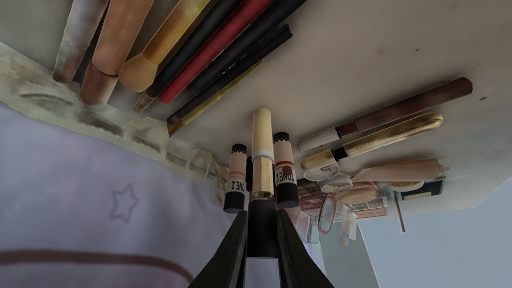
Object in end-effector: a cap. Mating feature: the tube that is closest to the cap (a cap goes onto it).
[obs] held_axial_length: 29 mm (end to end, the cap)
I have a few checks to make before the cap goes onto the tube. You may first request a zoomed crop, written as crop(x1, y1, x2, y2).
crop(220, 160, 330, 270)
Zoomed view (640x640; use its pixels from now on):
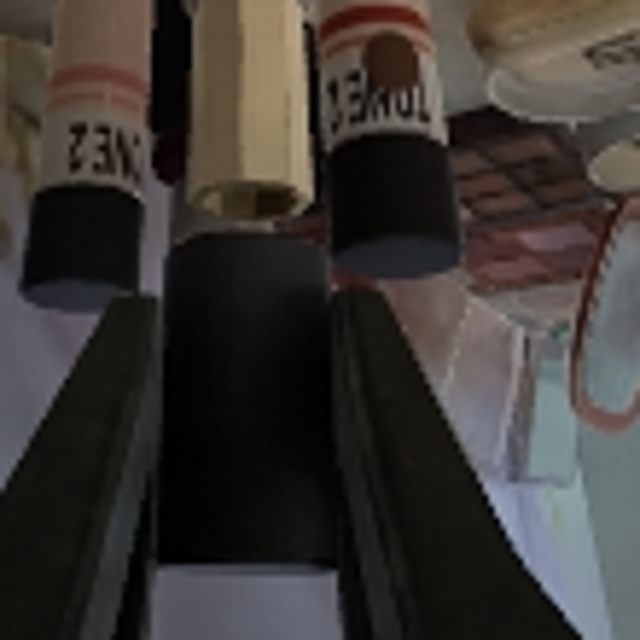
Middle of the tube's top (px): [250, 202]
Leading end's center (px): [246, 255]
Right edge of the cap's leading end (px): [329, 256]
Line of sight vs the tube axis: 69.8°
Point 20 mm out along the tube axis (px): [253, 396]

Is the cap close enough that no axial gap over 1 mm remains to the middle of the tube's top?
No
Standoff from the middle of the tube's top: 5.4 mm
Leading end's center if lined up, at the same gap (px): [251, 250]

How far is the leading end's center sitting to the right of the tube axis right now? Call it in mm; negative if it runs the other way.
-0.5
